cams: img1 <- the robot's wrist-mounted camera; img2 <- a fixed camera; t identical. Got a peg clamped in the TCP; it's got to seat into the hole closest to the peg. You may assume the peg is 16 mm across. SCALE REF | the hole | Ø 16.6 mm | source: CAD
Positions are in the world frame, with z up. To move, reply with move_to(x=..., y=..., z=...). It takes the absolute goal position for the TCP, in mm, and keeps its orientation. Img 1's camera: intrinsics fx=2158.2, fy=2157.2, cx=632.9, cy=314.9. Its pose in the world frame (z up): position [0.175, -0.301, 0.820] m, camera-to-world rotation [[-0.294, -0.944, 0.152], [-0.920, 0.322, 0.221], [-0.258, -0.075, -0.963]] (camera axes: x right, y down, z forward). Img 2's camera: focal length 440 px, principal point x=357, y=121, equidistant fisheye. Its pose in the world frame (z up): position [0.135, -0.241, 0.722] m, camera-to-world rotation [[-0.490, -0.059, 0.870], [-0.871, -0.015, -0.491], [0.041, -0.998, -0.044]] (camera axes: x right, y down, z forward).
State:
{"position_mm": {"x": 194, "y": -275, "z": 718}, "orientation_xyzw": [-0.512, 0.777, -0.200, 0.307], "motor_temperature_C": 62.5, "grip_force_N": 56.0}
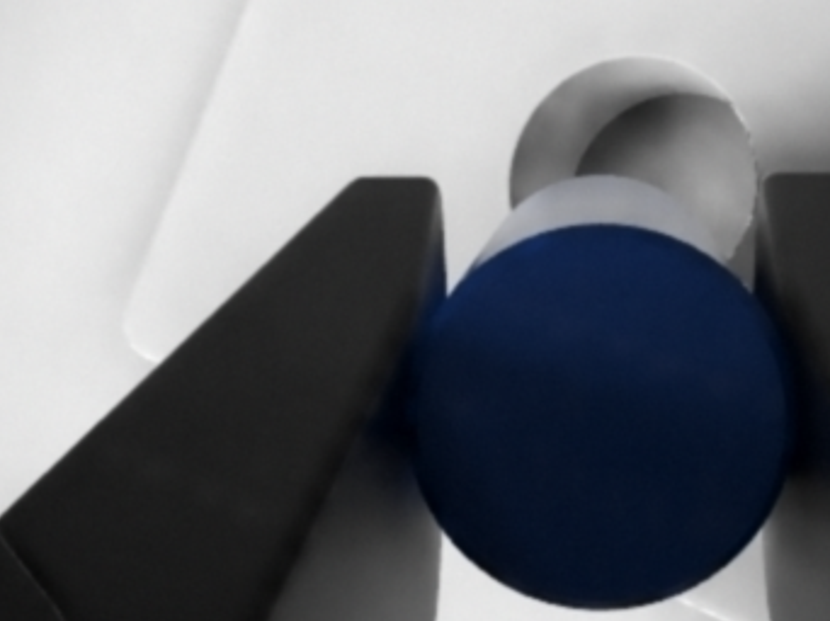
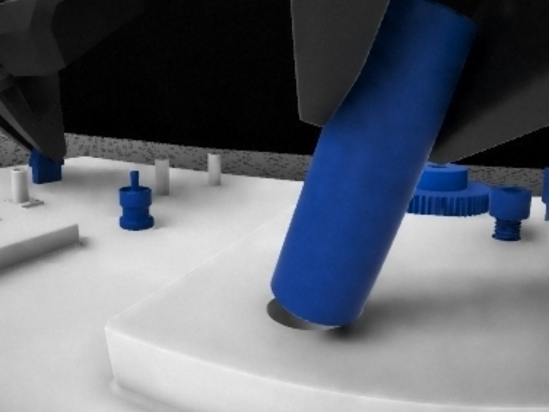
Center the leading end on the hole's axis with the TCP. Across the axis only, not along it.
move_to(x=202, y=-278, z=718)
